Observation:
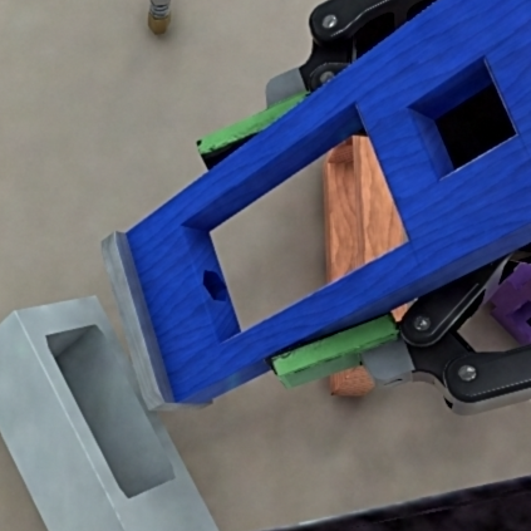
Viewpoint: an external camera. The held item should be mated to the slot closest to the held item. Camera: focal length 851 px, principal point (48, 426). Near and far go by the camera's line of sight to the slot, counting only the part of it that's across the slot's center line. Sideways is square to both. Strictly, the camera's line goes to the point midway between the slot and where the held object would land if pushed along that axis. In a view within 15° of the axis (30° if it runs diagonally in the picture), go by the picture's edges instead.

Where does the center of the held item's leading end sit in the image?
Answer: (148, 326)

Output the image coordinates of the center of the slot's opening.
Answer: (111, 407)

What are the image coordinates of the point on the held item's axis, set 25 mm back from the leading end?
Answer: (198, 295)

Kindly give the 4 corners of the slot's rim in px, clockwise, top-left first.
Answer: (42, 335), (98, 323), (178, 476), (125, 500)

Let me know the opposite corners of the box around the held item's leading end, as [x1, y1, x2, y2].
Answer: [97, 240, 199, 411]

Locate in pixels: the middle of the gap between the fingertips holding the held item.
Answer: (217, 276)

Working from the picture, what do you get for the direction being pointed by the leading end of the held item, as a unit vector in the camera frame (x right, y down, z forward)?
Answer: [-0.62, 0.35, 0.71]

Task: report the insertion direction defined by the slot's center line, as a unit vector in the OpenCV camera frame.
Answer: [-0.56, 0.41, 0.72]

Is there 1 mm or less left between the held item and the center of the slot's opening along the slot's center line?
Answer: No

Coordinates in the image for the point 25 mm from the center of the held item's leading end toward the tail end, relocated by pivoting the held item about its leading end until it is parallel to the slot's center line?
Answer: (194, 291)

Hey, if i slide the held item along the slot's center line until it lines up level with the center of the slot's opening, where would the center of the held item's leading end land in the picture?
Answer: (101, 363)

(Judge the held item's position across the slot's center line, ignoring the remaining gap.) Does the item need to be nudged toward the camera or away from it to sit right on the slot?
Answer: Toward it

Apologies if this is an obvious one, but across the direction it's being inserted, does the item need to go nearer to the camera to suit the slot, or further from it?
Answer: nearer

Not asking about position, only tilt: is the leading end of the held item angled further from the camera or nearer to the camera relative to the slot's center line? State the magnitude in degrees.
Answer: Nearer, 1.1°

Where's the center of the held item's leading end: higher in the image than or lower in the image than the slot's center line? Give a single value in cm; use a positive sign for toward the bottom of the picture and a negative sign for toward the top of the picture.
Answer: -1.7

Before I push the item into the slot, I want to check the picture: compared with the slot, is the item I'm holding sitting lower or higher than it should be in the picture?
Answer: higher

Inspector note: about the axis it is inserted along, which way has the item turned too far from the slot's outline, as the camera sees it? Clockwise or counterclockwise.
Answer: clockwise

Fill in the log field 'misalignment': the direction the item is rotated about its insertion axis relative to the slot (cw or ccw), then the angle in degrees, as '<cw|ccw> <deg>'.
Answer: cw 12.7
